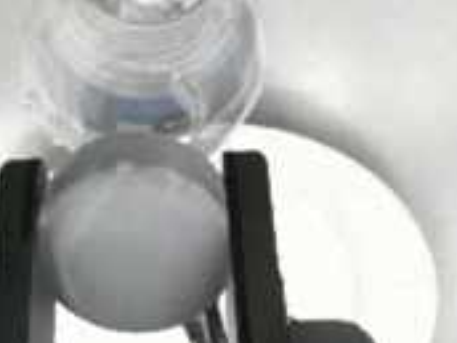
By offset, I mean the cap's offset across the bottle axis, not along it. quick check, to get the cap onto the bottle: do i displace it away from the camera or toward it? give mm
away from the camera, 1.5 mm
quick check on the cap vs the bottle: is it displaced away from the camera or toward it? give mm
toward the camera, 1.5 mm
